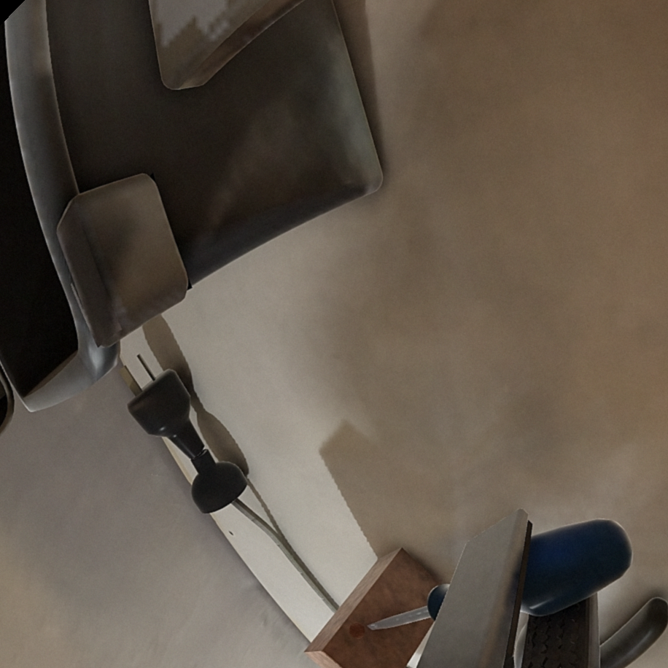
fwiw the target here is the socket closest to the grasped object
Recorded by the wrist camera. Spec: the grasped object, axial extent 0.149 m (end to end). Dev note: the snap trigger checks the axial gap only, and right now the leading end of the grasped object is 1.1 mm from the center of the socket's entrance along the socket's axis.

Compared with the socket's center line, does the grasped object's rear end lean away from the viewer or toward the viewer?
away
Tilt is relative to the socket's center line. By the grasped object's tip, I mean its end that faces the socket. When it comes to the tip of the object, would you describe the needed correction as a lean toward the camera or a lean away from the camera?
Away
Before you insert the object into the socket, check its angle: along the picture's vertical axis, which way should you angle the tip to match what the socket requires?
Up
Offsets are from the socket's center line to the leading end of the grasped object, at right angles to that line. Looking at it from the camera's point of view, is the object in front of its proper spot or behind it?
behind
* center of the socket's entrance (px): (357, 630)
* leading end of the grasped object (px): (370, 627)
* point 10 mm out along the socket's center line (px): (365, 629)
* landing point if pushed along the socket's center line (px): (369, 627)
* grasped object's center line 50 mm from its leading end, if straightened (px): (420, 616)
